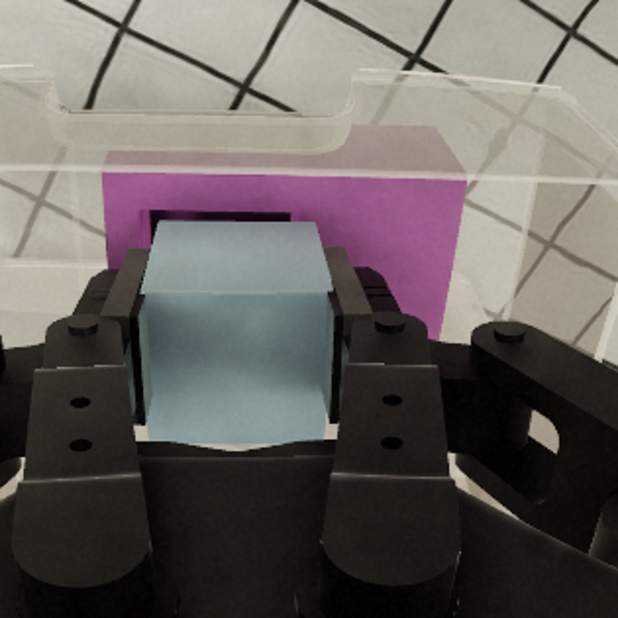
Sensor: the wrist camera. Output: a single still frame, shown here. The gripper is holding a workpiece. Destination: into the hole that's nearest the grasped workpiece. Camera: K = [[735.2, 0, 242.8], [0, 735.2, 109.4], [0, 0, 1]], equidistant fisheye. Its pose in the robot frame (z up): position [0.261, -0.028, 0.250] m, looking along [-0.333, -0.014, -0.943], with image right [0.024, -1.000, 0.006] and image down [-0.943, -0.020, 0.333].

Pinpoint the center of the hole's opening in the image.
(218, 279)
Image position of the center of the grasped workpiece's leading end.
(236, 290)
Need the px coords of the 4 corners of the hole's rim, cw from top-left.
(138, 209), (299, 212), (291, 341), (144, 338)
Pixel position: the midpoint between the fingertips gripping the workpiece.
(236, 301)
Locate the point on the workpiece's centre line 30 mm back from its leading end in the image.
(236, 360)
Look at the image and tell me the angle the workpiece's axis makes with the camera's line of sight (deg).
27°
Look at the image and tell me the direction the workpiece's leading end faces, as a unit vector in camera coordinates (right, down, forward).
[-0.01, -0.22, 0.97]
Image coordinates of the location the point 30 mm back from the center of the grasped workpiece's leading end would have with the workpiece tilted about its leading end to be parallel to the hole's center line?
(235, 374)
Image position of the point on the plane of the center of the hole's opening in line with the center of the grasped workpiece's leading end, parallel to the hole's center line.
(236, 278)
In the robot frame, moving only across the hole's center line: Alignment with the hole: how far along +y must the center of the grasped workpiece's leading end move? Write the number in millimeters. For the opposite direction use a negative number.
+4.3
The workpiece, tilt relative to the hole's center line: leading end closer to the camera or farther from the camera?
Farther
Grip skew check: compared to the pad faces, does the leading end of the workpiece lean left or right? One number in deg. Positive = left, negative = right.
0
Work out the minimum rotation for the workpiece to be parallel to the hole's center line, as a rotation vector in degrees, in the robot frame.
[0, -7, 0]
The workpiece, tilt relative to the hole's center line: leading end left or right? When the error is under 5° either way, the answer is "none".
none
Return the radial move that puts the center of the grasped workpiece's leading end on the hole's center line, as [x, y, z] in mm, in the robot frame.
[-0.3, 4.3, 0.0]
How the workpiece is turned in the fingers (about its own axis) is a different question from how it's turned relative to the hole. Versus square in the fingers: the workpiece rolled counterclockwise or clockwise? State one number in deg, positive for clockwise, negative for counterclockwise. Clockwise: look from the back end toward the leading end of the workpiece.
+1
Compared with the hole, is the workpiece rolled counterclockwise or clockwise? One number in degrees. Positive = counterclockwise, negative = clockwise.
+1
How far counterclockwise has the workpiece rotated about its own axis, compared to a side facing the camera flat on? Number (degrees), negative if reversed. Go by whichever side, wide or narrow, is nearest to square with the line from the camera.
-1
